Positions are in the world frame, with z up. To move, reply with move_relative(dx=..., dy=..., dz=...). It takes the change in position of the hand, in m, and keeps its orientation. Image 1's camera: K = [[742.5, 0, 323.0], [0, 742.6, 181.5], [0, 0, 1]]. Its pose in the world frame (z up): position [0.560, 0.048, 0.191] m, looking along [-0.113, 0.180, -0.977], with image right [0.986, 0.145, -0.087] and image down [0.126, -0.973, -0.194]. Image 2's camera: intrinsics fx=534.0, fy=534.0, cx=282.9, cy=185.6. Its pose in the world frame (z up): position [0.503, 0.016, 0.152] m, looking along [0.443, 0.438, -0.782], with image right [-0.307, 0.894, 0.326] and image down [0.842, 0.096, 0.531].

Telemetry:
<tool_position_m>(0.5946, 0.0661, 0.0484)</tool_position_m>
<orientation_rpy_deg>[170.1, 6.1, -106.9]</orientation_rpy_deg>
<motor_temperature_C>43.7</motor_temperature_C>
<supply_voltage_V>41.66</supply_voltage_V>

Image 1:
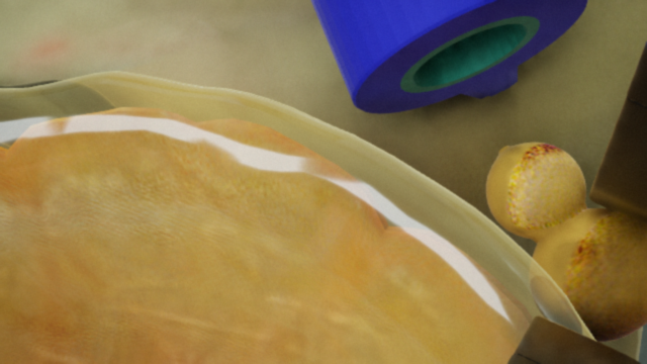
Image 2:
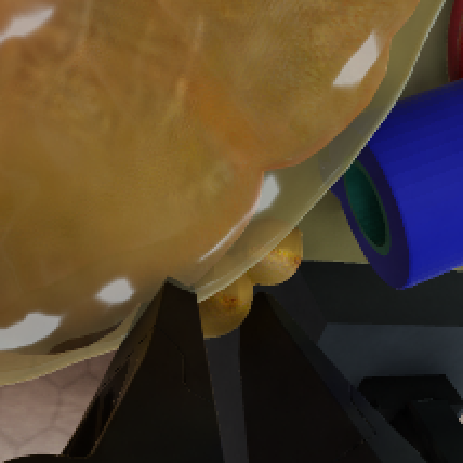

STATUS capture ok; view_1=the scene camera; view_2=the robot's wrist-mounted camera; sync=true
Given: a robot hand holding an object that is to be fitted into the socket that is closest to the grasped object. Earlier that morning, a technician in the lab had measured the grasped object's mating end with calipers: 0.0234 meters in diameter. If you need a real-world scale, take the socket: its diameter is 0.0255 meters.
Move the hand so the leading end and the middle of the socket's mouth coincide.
move_relative(dx=-0.0087, dy=0.0195, dz=-0.0027)

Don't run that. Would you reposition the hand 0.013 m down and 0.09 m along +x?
move_relative(dx=0.0900, dy=0.0000, dz=-0.0130)
